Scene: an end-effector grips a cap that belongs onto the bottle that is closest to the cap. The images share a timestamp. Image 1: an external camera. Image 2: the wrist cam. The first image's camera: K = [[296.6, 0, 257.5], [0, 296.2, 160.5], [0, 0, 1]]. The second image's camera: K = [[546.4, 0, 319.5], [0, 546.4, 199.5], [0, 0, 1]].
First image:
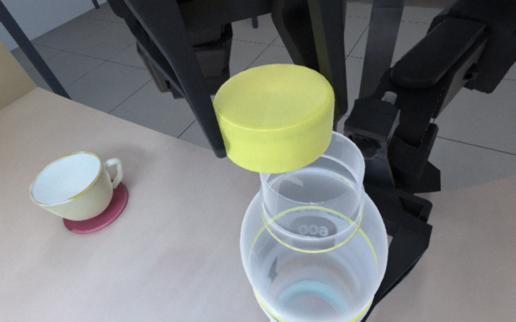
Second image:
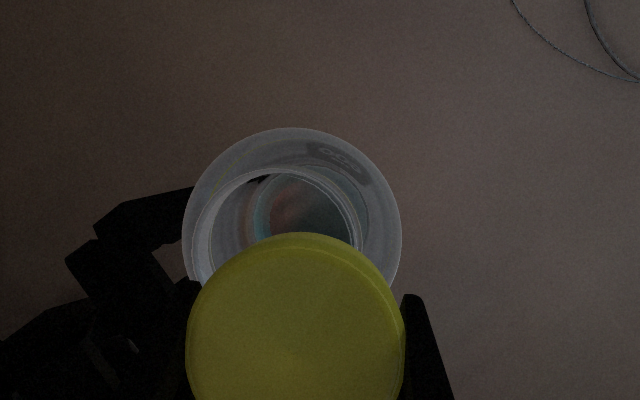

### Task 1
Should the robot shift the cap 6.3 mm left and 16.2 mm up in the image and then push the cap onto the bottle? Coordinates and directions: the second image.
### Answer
Yes. It's already straight, so go ahead.
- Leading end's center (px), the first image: (275, 133)
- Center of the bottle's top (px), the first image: (310, 162)
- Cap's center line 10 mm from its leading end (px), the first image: (273, 112)
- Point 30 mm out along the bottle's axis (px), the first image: (310, 91)
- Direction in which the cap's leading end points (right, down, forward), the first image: [0.12, 0.69, 0.71]
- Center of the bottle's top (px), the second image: (274, 251)
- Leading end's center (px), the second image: (301, 328)
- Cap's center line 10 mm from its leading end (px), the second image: (297, 341)
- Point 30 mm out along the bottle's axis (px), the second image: (253, 267)
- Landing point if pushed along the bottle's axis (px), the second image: (302, 324)
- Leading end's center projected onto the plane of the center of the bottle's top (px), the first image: (276, 140)
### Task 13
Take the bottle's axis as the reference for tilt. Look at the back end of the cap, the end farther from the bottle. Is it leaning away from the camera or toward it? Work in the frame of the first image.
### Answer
Away
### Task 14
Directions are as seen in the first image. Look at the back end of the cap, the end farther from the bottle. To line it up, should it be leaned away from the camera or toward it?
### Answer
Toward it
